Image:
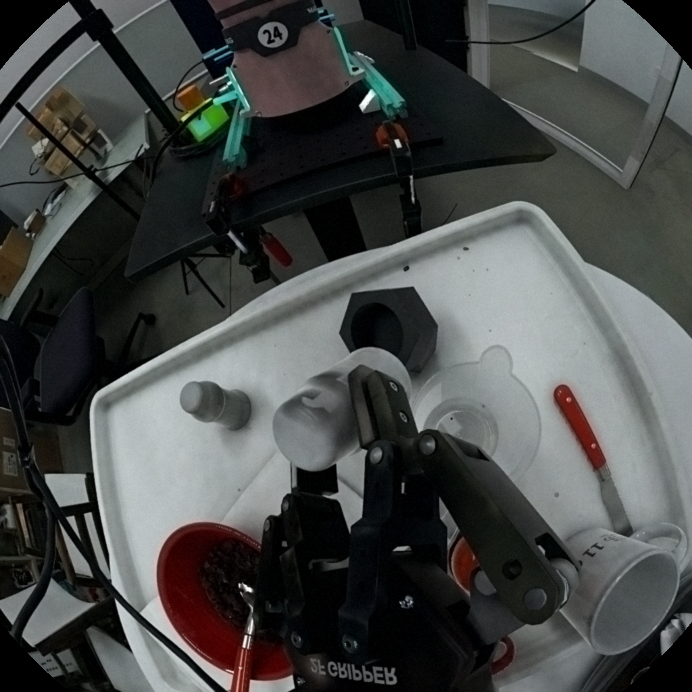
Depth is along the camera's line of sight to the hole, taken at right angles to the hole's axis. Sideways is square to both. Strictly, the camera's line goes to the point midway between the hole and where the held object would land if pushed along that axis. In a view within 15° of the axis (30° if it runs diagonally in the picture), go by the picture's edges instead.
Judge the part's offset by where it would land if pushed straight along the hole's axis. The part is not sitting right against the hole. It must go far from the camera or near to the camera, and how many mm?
Far from the camera, by 18 mm.
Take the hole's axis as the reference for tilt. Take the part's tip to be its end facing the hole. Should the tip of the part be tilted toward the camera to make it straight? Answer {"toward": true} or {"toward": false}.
{"toward": true}
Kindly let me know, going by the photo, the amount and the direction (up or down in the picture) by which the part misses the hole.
Down, 30 mm
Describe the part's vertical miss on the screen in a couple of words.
Too far down
